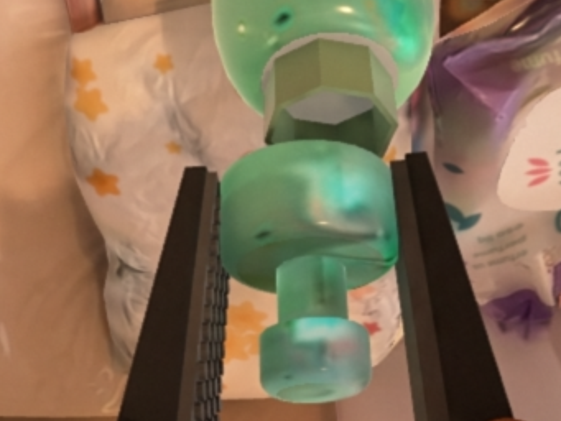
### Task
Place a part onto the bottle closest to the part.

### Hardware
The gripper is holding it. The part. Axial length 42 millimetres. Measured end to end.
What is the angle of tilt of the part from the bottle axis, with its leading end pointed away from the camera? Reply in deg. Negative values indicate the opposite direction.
-10.4
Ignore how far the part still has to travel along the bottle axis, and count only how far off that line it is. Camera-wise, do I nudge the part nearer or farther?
farther
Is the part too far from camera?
No
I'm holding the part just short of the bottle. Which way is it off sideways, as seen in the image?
Left.
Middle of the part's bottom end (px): [306, 183]
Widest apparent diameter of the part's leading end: 172 px
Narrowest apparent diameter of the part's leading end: 82 px
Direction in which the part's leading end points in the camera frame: [-0.03, -0.78, 0.62]
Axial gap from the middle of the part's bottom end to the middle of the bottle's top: 14.2 mm
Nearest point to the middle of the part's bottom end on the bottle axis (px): [334, 186]
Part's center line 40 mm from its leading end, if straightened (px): [313, 366]
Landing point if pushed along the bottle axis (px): [304, 130]
